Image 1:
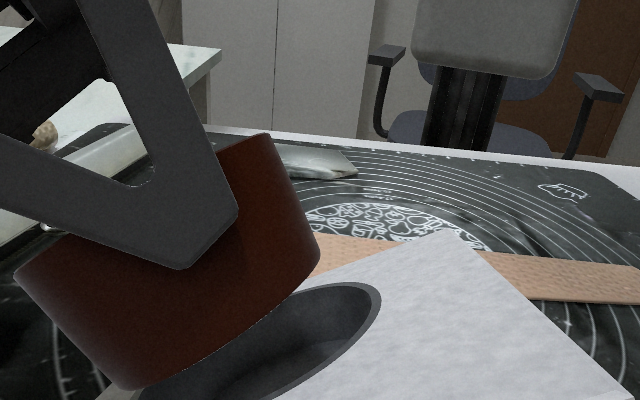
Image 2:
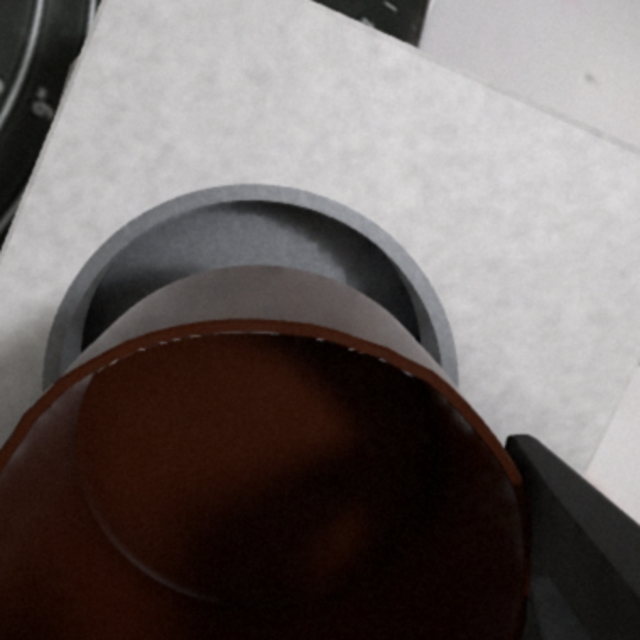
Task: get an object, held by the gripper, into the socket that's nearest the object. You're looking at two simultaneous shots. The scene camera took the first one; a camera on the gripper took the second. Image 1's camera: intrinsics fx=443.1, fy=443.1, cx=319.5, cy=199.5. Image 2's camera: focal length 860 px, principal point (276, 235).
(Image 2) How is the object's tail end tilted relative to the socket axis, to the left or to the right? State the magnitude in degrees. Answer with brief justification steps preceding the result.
Leading end at (258, 440)
30 mm back along its center line: (253, 572)
If it were straight, that would be at (259, 535)
The difference has a component of 6.2 px to the left
At about 8.79 px/mm, that's 6.2 / 8.79 = 0.7 mm
Its tail end leans asin(0.7 / 30) = 1° that way, so its leading end points to the right
So: 1 degree left
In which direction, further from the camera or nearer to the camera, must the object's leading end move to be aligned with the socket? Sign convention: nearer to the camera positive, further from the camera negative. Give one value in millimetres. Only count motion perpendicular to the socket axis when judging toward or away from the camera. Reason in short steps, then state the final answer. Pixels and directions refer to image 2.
Image 2: leading end at (258, 440), socket at (251, 391)
Image 1: leading end at (225, 311), socket at (257, 341)
Let g be the gap along the axis, d the offset away from image 2's camera, and s the offset to the right in image 2
s ≈ 0.9 mm
In image 2 it looks 7.2 mm out along the axis: 0.3 g + 0.96 d - 0.01 s = 7.2
In image 1 it looks 10.0 mm out along the axis: 0.95 g - 0.01 d - 0.31 s = 10.0
Solving: g = 10.9 mm, d = 4.1 mm
So: 4.1
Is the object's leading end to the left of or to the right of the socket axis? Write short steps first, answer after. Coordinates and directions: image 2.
Leading end at (258, 440), socket at (251, 391)
Gap along the axis ≈ 10.8 mm
Pushed straight in, it lands at (257, 416)
Its miss has a component of 5.8 px to the right
Scale that way ≈ 6.25 px/mm
Offset = 5.8 / 6.25 = 0.9 mm
So: Right
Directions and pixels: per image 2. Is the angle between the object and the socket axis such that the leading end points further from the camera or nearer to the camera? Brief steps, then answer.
If it were straight, the object would be seen about 20° from end-on
It's seen about 29° from end-on
Its tail end leans 29 - 20 = 9° further from the camera, so its leading end points nearer to the camera
So: Nearer
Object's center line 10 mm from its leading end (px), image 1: (203, 277)
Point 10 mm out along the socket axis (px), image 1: (242, 305)
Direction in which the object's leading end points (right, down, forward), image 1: [0.51, 0.85, 0.10]
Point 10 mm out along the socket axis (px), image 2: (251, 411)
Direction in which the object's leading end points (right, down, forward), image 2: [0.00, -0.27, 0.96]
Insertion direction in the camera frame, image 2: [-0.03, -0.12, 0.99]
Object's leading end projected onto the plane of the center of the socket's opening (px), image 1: (242, 350)
